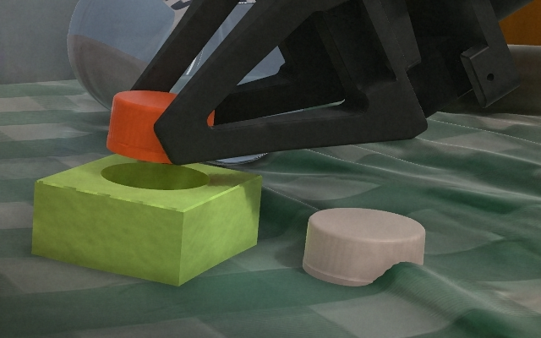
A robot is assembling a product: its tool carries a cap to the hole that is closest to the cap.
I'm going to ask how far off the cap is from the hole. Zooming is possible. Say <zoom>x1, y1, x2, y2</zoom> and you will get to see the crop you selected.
<zoom>100, 60, 290, 250</zoom>
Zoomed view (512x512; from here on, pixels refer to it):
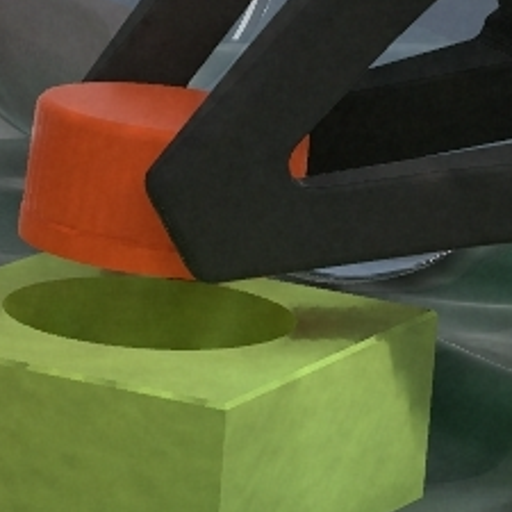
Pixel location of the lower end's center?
(158, 245)
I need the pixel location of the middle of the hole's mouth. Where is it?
(150, 311)
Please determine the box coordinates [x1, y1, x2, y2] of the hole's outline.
[2, 276, 296, 350]
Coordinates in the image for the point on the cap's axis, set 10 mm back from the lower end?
(168, 162)
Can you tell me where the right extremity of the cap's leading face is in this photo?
(298, 261)
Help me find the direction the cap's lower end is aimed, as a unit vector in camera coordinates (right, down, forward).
[-0.13, 0.97, 0.22]
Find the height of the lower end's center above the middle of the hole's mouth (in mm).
8.1
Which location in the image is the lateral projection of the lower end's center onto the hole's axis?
(154, 244)
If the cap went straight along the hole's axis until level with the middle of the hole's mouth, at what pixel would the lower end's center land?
(154, 312)
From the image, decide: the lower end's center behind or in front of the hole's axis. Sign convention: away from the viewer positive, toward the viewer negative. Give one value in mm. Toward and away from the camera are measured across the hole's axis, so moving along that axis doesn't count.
-0.1
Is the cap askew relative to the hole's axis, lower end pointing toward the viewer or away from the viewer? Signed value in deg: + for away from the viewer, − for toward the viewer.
-1
